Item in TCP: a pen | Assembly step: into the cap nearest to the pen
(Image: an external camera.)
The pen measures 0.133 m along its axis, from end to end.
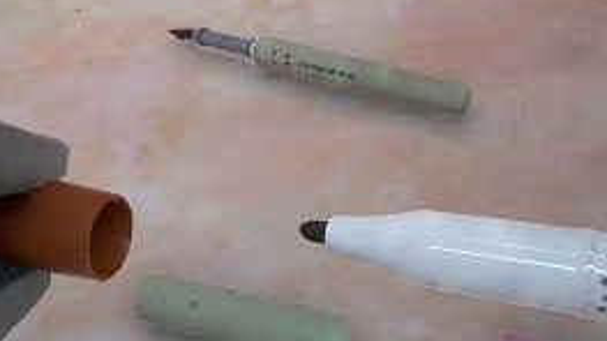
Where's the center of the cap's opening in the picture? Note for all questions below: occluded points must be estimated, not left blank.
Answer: (110, 238)
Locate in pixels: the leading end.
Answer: (299, 228)
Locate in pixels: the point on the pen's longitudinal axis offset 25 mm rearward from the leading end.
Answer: (532, 264)
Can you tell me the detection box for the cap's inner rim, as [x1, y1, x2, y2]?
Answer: [89, 199, 131, 276]
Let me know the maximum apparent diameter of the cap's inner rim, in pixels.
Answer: 78 px
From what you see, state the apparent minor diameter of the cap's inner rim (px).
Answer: 39 px
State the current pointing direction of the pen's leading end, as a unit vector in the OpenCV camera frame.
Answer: [-0.93, -0.11, 0.34]
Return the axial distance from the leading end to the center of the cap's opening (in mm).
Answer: 23 mm
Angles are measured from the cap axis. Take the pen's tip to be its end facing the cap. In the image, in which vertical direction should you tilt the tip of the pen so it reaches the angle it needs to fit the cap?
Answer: Up
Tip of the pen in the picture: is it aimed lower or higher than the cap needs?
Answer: lower
